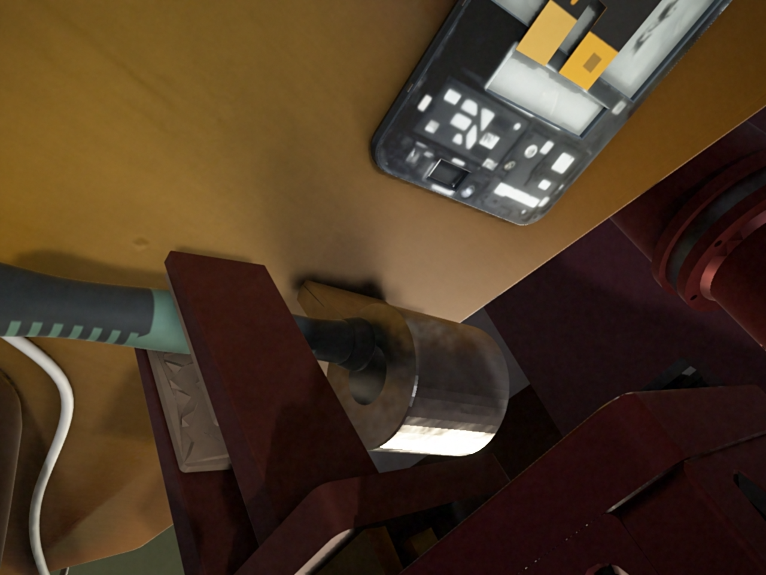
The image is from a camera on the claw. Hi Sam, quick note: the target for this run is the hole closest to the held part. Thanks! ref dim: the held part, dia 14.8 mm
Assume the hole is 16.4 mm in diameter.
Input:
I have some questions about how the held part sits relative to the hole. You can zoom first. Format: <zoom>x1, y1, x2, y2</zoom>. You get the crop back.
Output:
<zoom>220, 240, 450, 470</zoom>
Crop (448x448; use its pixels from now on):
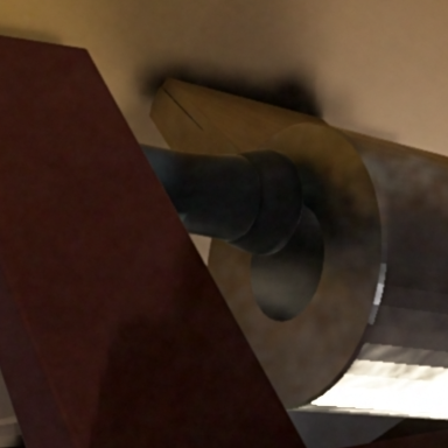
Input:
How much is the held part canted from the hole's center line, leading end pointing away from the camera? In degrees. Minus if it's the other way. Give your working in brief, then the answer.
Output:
Leading end at (278, 203)
10 mm back along its center line: (223, 196)
If it were straight, that would be at (221, 192)
The difference has a component of 2.6 px nearer to the camera
At about 4.08 px/mm, that's 2.6 / 4.08 = 0.6 mm
Its tail end leans asin(0.6 / 10) = 3° that way, so its leading end points further from the camera
So: 3
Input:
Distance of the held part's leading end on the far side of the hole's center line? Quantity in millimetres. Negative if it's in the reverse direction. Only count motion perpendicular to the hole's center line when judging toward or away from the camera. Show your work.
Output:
Leading end at (278, 203), hole at (285, 261)
Gap along the axis ≈ 0.0 mm
Pushed straight in, it lands at (278, 203)
Its miss has a component of 17.1 px further from the camera
Scale that way ≈ 4.3 px/mm
Offset = 17.1 / 4.3 = 4.0 mm
So: 4.0
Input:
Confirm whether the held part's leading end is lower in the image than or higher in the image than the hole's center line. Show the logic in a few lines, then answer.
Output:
Leading end at (278, 203), hole at (285, 261)
Gap along the axis ≈ 0.0 mm
Pushed straight in, it lands at (278, 203)
Its miss has a component of 55.4 px toward the top of the picture
Scale that way ≈ 7.19 px/mm
Offset = 55.4 / 7.19 = 7.7 mm
So: higher
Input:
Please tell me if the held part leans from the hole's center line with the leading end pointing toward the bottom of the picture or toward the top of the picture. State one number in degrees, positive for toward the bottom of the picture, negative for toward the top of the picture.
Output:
-3
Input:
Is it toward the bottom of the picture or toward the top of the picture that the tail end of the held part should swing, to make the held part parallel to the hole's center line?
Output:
up
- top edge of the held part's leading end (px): (285, 156)
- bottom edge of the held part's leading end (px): (272, 251)
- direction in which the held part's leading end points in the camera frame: [0.73, 0.16, 0.66]
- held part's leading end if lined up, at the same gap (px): (285, 261)
